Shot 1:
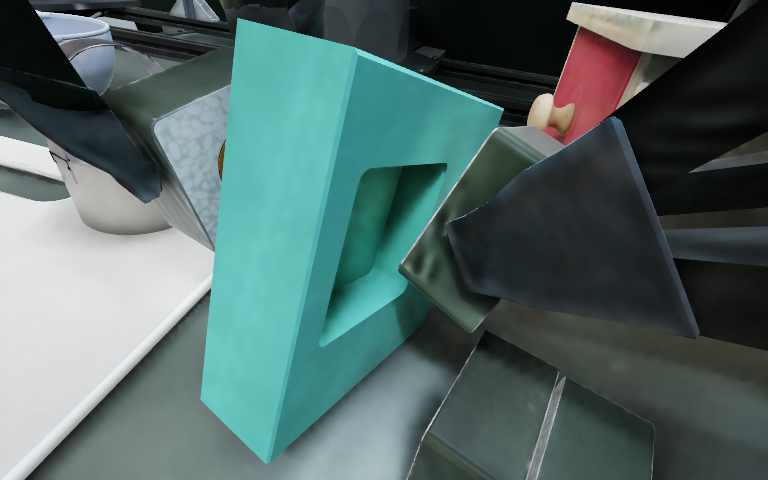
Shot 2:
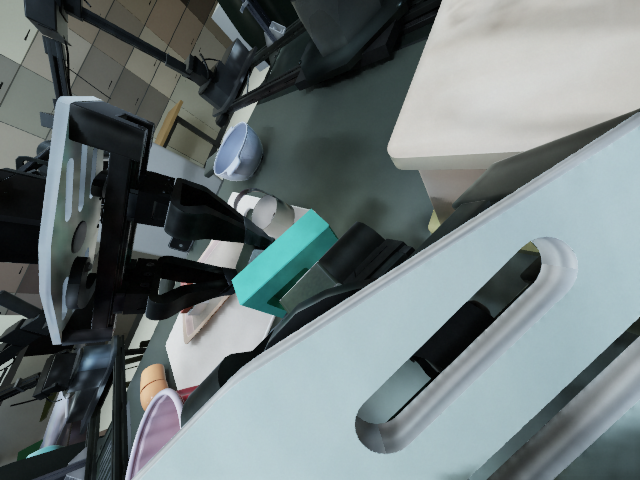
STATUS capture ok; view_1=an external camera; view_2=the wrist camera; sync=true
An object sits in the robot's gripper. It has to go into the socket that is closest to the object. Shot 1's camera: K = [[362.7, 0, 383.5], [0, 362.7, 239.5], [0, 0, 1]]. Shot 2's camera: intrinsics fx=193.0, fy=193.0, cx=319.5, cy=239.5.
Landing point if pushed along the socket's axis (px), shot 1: (433,181)
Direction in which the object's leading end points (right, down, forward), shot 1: [-0.75, -0.61, 0.26]
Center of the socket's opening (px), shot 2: (299,292)
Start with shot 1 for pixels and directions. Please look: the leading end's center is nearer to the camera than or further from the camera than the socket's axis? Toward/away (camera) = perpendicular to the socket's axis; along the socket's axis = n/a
Further
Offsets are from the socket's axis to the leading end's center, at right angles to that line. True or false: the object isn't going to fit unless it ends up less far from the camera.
True
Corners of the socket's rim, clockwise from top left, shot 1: (362,167), (449,162), (405,291), (316,351)
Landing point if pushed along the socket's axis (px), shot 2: (301,274)
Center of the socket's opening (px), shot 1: (390,247)
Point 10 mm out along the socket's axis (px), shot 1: (426,266)
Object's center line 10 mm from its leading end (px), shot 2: (315,292)
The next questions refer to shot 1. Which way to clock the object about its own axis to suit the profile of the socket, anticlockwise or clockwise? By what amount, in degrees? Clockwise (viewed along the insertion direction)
3° clockwise
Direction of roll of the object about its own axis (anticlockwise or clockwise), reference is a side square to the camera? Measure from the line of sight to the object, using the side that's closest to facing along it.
Anticlockwise
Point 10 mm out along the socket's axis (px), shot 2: (304,301)
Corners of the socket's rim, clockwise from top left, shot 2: (265,303), (305,266), (326,283), (293,313)
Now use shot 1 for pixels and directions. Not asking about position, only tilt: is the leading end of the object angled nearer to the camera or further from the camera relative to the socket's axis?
Nearer
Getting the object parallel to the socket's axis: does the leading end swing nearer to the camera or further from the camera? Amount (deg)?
7° further
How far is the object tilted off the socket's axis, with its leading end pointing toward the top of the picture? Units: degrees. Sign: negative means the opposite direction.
12
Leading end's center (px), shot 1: (463,193)
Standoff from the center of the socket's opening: 0.0083 m
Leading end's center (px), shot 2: (307,282)
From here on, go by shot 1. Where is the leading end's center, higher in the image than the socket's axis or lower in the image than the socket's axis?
Higher
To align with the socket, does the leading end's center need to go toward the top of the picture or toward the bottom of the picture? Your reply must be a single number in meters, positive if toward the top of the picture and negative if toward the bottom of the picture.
-0.0188
